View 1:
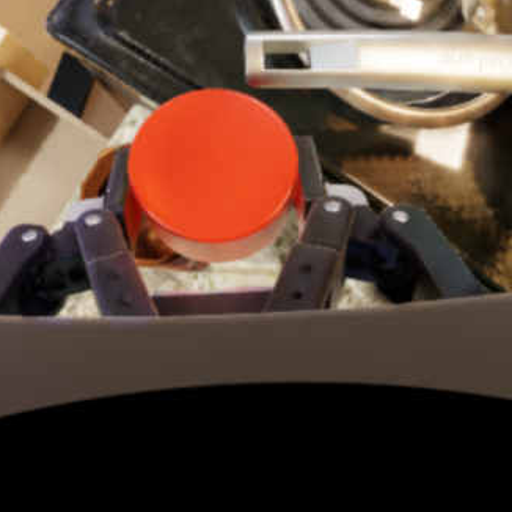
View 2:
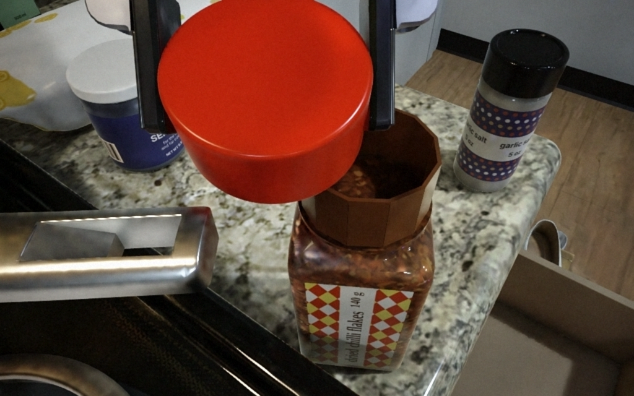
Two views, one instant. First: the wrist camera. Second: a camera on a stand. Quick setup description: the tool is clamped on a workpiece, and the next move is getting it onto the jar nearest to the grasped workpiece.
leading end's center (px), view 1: (217, 191)
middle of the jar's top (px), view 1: (139, 204)
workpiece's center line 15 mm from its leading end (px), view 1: (215, 176)
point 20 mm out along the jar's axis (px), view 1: (130, 202)
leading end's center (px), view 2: (274, 127)
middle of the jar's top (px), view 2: (368, 147)
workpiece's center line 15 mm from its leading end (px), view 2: (270, 98)
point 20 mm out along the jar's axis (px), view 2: (373, 100)
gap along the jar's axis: 13.1 mm
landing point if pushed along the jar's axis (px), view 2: (278, 156)
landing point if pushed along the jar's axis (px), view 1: (217, 193)

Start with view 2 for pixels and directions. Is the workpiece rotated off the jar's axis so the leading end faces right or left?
left

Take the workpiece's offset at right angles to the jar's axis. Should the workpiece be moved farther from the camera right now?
Yes

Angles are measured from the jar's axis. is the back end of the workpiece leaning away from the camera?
no

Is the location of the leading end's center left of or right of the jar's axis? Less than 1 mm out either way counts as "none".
left

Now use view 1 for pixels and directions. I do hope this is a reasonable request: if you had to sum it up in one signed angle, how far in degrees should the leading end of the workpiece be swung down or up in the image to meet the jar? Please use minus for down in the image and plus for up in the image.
+16°

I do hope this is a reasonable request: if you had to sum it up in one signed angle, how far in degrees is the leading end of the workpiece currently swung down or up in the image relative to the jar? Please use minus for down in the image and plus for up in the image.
-16°
